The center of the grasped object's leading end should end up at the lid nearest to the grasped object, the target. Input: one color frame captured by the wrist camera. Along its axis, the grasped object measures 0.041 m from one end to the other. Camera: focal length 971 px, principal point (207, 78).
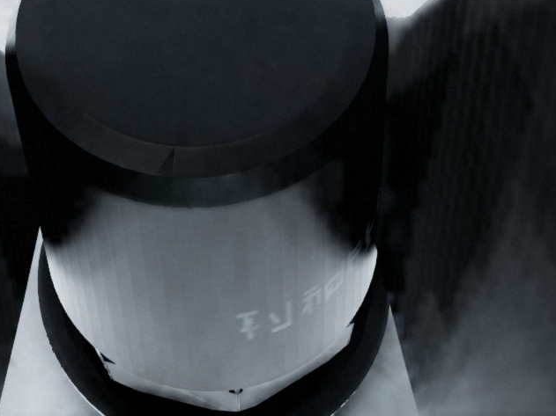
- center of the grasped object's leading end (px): (214, 257)
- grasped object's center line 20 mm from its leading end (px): (206, 163)
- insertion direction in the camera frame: [-0.06, 0.53, 0.84]
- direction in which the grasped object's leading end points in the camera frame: [0.04, 0.55, 0.84]
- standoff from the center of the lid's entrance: 3.2 mm
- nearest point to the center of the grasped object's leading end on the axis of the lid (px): (218, 256)
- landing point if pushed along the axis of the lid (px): (212, 269)
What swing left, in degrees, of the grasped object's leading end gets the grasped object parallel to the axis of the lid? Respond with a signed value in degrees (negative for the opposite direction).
6
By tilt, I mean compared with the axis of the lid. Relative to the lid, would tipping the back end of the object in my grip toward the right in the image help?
Yes
